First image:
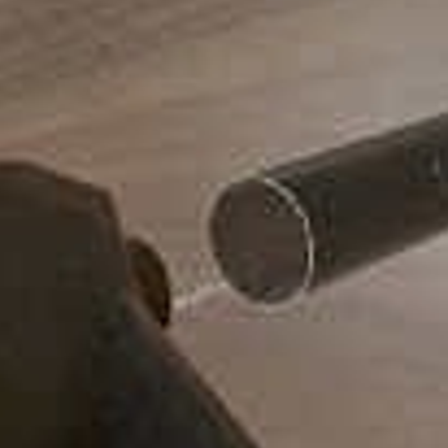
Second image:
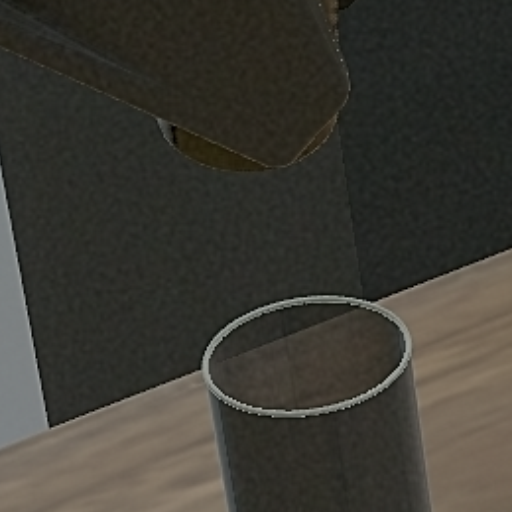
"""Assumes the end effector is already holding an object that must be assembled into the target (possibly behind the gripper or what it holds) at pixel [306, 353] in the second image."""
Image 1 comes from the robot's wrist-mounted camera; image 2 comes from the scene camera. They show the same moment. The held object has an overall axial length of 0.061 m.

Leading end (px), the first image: (129, 300)
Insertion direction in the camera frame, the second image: [0.12, 0.82, 0.56]

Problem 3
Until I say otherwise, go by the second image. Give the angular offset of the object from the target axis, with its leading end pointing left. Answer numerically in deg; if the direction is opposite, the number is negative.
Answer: 5

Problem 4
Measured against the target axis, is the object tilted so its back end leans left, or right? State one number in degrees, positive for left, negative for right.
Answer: -5
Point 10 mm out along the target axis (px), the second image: (292, 260)
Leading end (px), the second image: (247, 112)

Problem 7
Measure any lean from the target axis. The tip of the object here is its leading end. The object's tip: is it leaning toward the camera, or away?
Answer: away

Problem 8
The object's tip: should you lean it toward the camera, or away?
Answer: toward
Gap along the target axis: 25.8 mm
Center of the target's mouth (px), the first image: (257, 243)
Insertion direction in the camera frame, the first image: [0.77, -0.29, 0.57]
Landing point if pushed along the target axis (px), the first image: (268, 246)
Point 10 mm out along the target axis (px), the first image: (207, 262)

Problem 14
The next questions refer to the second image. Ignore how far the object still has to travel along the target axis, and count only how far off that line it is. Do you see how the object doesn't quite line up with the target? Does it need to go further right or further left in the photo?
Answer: It needs to go further right.
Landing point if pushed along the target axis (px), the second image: (285, 357)

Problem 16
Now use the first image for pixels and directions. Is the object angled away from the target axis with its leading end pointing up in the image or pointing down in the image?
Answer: Down

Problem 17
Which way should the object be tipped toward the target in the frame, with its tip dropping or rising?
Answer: rising
